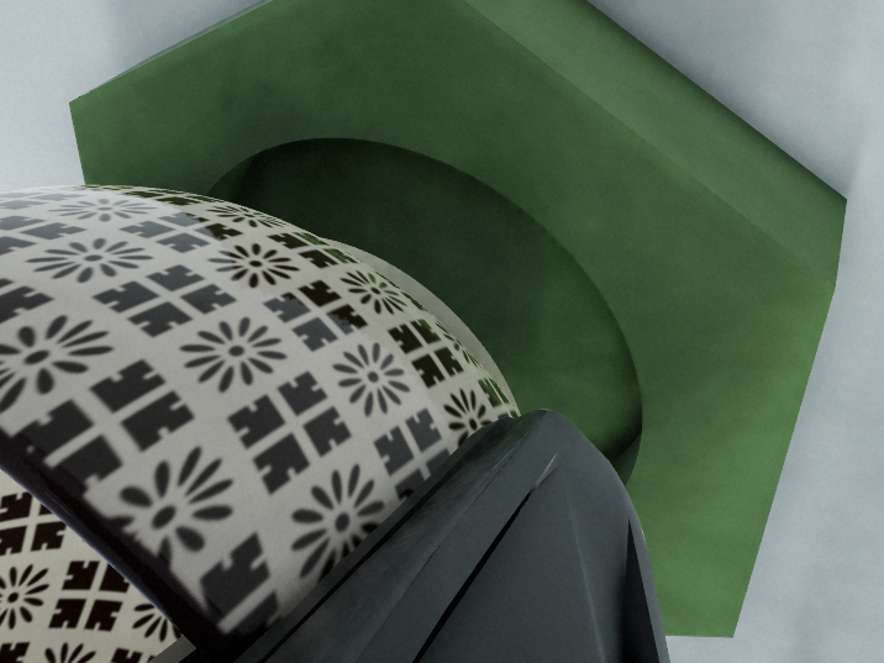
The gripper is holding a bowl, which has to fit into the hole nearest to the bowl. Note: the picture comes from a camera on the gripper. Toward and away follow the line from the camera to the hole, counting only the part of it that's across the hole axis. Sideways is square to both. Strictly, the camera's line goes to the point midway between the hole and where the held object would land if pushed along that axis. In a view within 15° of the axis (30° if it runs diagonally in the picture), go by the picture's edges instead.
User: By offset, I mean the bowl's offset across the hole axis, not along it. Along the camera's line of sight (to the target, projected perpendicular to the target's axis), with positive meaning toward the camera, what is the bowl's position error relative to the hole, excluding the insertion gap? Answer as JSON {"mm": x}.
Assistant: {"mm": 5.1}
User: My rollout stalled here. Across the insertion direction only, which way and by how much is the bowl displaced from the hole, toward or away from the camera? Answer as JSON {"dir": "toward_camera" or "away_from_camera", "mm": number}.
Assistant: {"dir": "toward_camera", "mm": 5.1}
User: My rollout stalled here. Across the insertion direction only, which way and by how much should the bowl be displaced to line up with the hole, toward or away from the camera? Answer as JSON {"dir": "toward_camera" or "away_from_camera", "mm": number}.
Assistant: {"dir": "away_from_camera", "mm": 5.1}
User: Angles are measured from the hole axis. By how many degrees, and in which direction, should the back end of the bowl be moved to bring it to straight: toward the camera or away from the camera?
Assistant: 3°, toward the camera
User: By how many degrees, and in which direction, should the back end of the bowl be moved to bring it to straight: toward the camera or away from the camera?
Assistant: 3°, toward the camera
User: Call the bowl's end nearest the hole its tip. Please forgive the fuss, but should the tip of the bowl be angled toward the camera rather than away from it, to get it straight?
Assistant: No
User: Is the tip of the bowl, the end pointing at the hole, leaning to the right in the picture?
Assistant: Yes
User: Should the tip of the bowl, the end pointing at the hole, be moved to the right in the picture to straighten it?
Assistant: No
